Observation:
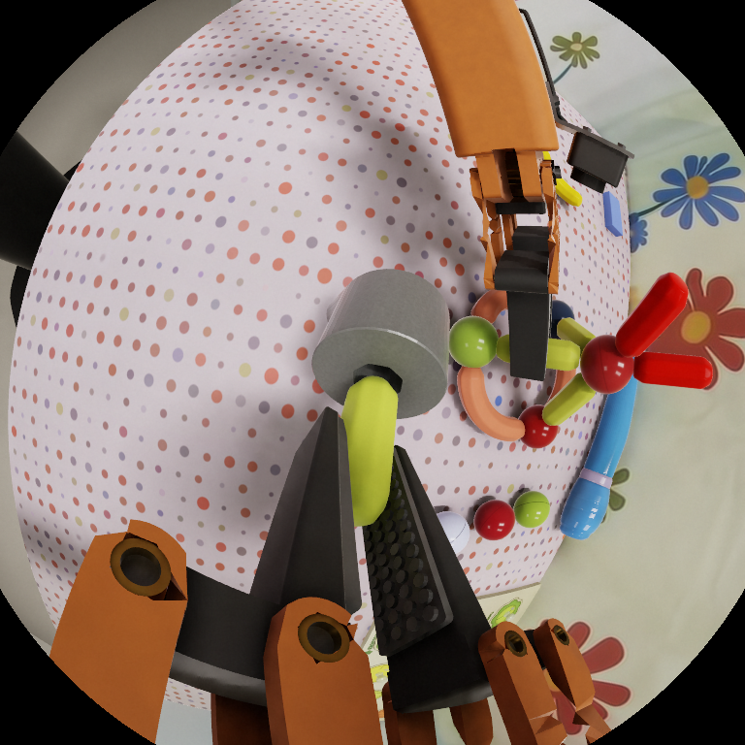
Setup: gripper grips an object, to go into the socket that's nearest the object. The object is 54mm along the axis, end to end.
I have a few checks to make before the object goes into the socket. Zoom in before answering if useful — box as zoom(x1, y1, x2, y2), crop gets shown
zoom(250, 330, 520, 600)
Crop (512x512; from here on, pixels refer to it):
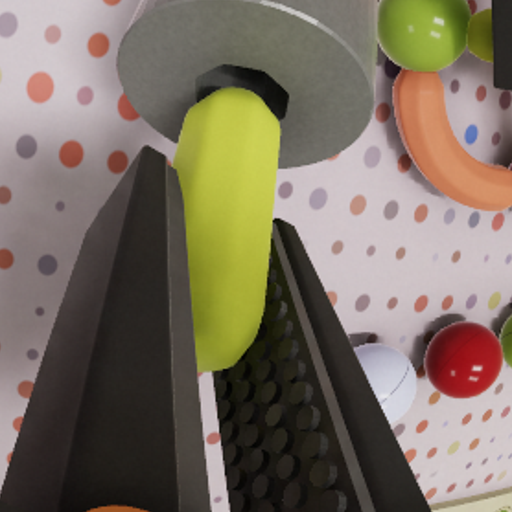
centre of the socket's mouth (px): (241, 98)
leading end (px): (235, 110)
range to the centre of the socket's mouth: 11.3 cm
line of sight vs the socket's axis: 51.8 deg
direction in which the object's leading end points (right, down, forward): [0.12, -0.59, 0.80]
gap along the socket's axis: 0.2 cm
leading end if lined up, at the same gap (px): (239, 106)
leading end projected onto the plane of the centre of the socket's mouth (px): (238, 102)

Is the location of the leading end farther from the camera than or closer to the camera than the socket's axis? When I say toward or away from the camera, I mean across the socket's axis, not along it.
farther

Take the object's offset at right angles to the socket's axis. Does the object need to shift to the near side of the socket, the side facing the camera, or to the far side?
near

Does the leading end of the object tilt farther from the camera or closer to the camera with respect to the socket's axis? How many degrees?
farther, 13.3 deg

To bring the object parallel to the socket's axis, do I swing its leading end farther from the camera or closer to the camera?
closer

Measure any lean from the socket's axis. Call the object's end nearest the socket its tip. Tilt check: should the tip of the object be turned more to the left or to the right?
right
